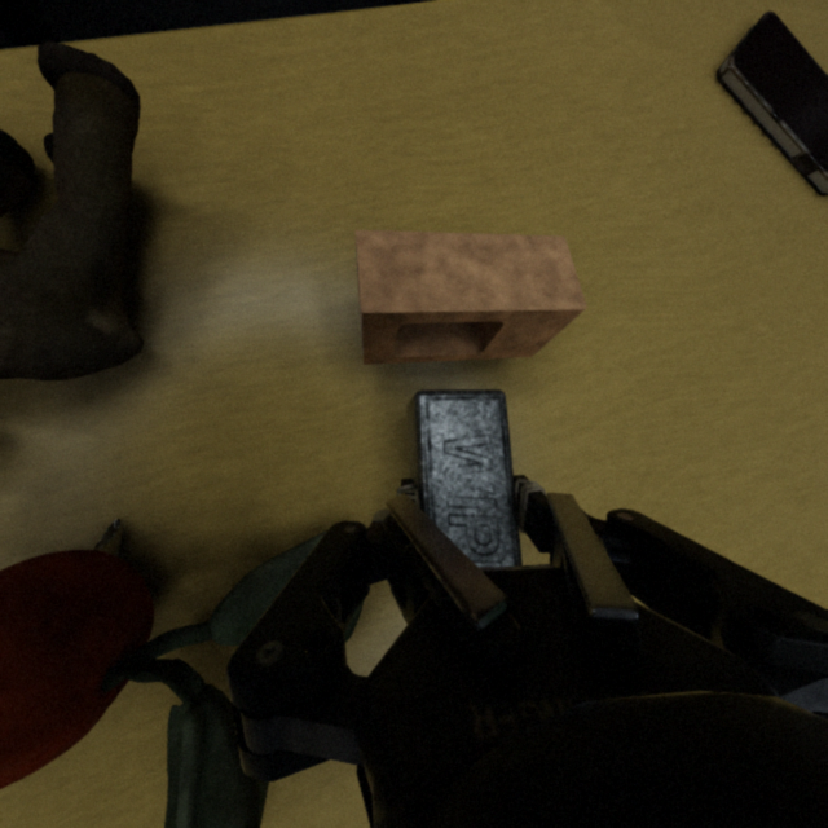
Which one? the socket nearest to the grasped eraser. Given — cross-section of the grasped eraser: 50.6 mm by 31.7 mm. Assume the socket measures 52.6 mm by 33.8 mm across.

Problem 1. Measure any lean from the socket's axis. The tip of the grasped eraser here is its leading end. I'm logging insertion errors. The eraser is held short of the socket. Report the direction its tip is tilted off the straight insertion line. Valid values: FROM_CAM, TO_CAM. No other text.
TO_CAM

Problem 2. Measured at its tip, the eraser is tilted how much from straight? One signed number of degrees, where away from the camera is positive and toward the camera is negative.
-6°

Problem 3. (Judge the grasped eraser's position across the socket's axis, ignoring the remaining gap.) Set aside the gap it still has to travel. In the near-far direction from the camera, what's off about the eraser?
It's too far from the camera.

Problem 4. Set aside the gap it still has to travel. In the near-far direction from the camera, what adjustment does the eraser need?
Move it nearer the camera.

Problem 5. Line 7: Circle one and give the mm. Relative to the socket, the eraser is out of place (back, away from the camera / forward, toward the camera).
Back, away from the camera, 21.0 mm

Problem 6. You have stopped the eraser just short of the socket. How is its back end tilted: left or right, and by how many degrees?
Left, 5°

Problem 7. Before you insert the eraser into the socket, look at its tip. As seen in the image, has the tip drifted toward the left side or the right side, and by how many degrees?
The right side, 5 degrees

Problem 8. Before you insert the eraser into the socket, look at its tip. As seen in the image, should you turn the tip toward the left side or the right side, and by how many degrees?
The left side, 5 degrees
